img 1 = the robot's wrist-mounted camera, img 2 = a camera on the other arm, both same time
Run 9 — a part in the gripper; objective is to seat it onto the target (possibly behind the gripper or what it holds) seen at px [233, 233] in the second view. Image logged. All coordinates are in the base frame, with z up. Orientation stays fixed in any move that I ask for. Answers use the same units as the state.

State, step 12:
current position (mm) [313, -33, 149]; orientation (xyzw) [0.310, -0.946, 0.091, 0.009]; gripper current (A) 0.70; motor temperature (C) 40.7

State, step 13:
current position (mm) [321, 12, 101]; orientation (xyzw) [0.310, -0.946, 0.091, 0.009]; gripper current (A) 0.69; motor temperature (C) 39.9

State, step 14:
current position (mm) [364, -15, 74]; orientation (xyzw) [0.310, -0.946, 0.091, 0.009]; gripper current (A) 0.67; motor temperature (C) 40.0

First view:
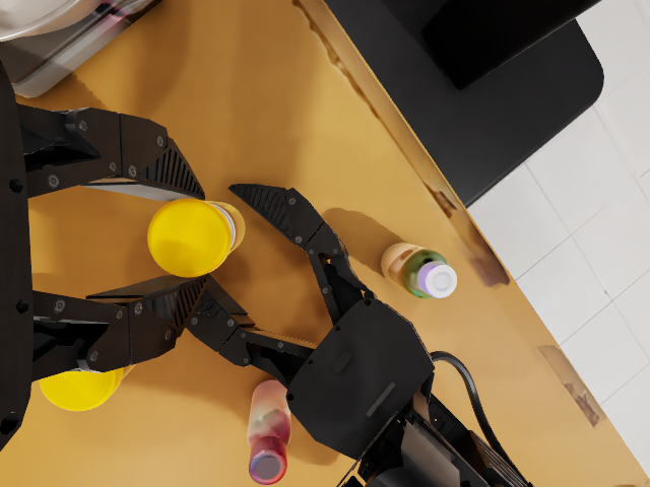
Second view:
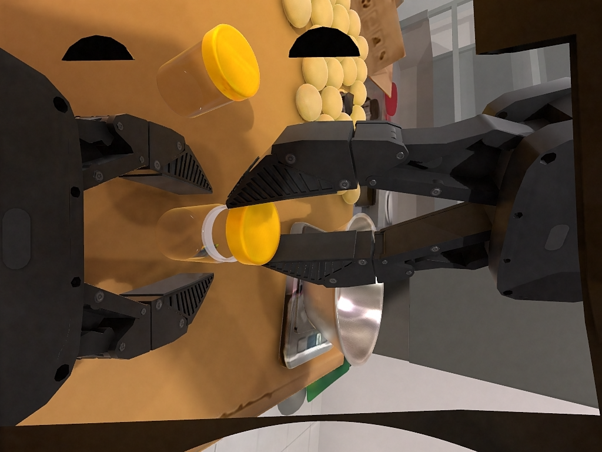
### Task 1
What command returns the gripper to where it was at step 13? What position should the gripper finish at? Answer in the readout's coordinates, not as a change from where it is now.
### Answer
[321, 12, 101]
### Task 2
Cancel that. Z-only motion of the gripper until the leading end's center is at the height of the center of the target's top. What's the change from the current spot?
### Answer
[0, 0, -14]
